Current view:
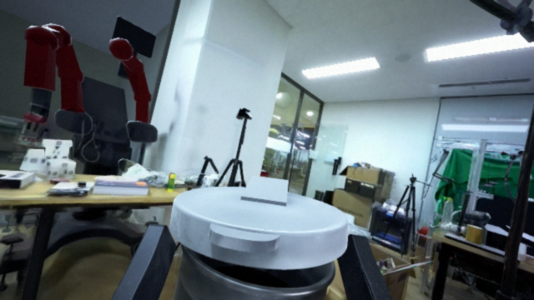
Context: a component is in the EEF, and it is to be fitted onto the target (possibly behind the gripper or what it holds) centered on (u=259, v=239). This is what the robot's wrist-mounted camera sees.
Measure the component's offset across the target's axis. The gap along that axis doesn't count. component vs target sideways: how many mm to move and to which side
1.5 mm, right
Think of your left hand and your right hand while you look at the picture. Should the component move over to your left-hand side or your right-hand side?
It should move over to the right-hand side.
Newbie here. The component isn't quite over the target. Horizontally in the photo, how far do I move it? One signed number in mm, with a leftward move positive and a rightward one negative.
-1.5 mm
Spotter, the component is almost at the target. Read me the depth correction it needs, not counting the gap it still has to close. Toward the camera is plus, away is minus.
-7.2 mm
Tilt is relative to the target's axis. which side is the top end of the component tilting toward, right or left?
left
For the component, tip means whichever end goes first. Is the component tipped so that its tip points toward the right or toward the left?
Its tip points toward the right.
